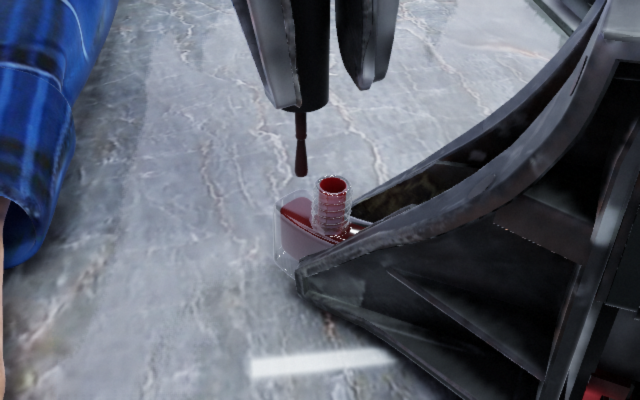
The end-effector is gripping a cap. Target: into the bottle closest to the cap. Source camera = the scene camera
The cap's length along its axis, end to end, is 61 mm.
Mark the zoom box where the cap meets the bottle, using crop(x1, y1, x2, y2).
crop(220, 70, 370, 220)
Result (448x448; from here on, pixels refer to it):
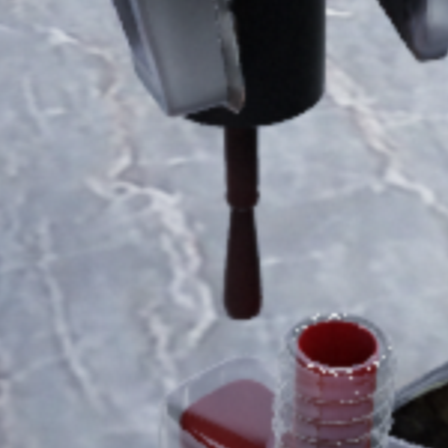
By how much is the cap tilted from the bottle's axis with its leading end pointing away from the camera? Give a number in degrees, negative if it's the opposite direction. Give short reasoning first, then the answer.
Leading end at (242, 313)
30 mm back along its center line: (237, 34)
If it were straight, that would be at (242, 40)
The difference has a component of 6.1 px away from the camera
At about 5.71 px/mm, that's 6.1 / 5.71 = 1.1 mm
Its upper end leans asin(1.1 / 30) = 2° that way, so its leading end points towards the camera
Answer: -2
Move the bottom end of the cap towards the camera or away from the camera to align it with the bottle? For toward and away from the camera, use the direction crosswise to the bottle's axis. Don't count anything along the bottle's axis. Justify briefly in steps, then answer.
Leading end at (242, 313), bottle at (337, 343)
Gap along the axis ≈ 0.4 mm
Pushed straight in, it lands at (242, 316)
Its miss has a component of 24.6 px away from the camera
Scale that way ≈ 6.43 px/mm
Offset = 24.6 / 6.43 = 3.8 mm
Answer: Towards
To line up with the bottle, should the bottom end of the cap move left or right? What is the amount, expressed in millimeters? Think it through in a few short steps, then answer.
Leading end at (242, 313), bottle at (337, 343)
Gap along the axis ≈ 0.4 mm
Pushed straight in, it lands at (242, 316)
Its miss has a component of 95.6 px left
Scale that way ≈ 10.28 px/mm
Offset = 95.6 / 10.28 = 9.3 mm
Answer: Right, 9.3 mm
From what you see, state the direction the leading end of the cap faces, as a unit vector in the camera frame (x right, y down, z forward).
[-0.01, 0.78, 0.62]
